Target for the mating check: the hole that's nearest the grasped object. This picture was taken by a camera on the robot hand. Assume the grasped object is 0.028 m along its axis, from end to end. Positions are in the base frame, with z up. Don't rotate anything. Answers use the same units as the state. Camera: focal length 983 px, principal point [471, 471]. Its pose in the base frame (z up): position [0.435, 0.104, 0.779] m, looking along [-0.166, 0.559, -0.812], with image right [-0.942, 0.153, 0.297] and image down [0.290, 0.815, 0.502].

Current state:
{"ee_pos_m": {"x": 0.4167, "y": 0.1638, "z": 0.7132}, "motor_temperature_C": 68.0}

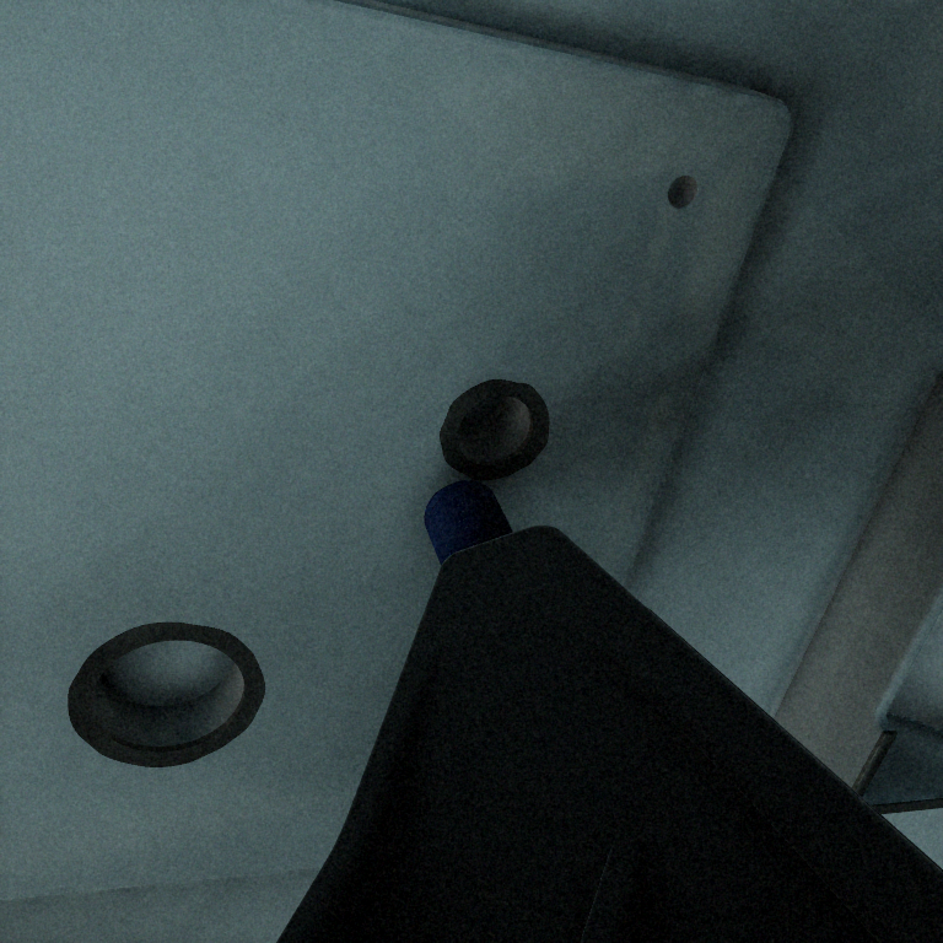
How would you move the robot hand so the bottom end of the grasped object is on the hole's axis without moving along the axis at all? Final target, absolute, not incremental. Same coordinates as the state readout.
{"x": 0.4100, "y": 0.1588, "z": 0.7132}
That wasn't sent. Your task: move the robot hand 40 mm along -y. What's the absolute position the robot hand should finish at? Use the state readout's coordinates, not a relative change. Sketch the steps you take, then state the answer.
Now at {"x": 0.4167, "y": 0.1638, "z": 0.7132}
Move by {"x": 0.0000, "y": -0.0400, "z": 0.0000}
x: 0.4167 + 0.0000 = 0.4167
y: 0.1638 - 0.0400 = 0.1238
z: 0.7132 + 0.0000 = 0.7132
Answer: {"x": 0.4167, "y": 0.1238, "z": 0.7132}
